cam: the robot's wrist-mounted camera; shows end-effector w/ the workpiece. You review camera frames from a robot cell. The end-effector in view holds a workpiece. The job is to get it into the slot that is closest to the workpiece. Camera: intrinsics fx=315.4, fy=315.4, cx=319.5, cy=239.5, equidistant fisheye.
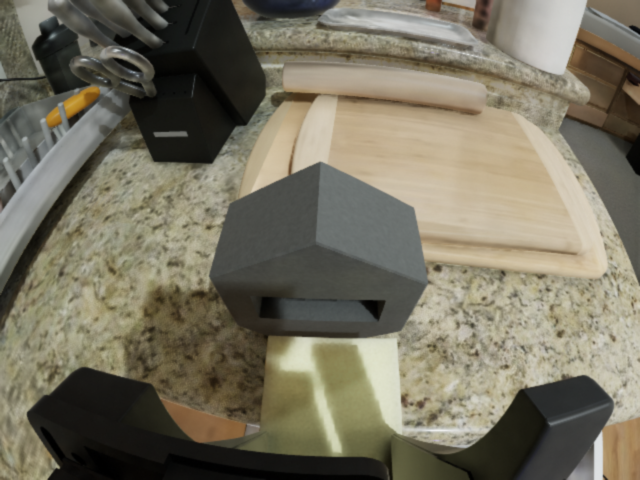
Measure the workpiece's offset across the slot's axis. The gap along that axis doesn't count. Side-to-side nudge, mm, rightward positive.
-9 mm

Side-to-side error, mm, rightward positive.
9 mm

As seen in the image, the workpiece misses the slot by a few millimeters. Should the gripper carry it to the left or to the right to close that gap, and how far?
To the left, 9 mm

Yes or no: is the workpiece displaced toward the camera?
No
